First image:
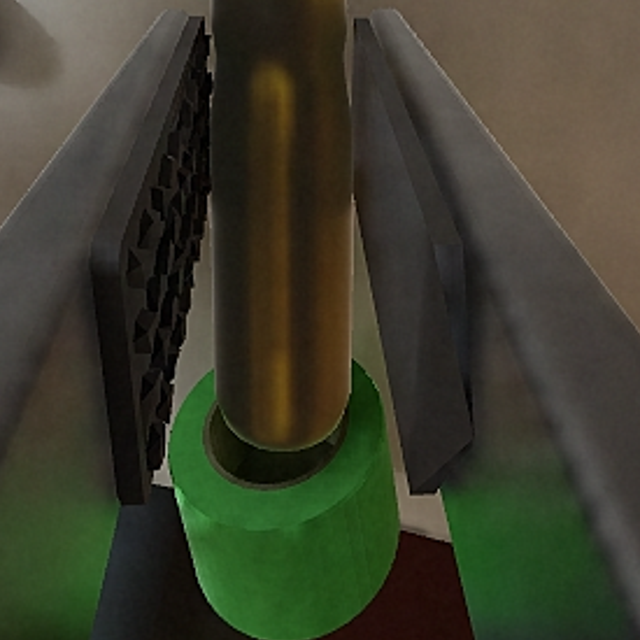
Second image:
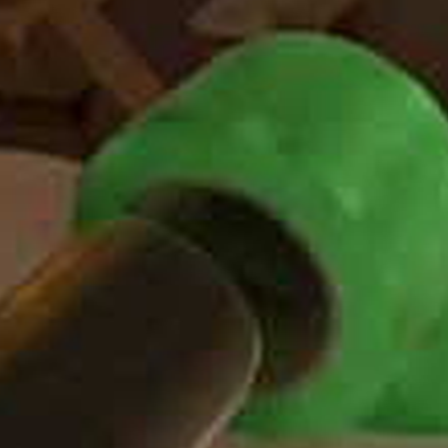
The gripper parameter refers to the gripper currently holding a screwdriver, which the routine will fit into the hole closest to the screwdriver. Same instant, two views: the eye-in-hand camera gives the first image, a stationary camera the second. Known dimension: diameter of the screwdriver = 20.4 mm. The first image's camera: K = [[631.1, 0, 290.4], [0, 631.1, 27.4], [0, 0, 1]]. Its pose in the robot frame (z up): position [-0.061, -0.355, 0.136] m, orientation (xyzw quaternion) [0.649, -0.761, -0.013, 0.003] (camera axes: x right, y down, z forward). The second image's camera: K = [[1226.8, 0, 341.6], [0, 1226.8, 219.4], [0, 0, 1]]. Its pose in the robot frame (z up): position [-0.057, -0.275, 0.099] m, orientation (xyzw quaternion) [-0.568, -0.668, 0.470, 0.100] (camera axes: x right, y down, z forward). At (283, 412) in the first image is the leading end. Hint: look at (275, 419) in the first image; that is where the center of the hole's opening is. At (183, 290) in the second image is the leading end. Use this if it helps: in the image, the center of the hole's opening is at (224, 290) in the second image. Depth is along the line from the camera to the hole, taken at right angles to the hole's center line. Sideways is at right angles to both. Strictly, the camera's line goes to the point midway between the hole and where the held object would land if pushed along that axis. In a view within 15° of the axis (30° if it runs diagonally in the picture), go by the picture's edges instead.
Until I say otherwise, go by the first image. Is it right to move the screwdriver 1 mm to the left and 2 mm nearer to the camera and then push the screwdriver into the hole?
No. That move goes the wrong way. Tilt the screwdriver's back end 9° to the left and 5° nearer to the camera, pivoting on its leading end. Shift the screwdriver 1 mm to the left and 2 mm further from the camera. Then guide it straight in.
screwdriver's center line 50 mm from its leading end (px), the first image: (279, 91)
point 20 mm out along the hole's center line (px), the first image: (253, 312)
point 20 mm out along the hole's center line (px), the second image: (96, 423)
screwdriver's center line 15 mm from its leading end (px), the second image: (72, 403)
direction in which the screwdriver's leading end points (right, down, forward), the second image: [0.51, -0.57, 0.65]
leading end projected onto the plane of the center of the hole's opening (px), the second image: (202, 272)
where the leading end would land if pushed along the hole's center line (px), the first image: (286, 429)

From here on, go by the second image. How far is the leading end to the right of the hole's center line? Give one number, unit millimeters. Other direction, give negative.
-3

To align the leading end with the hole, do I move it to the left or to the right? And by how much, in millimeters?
right, 3 mm
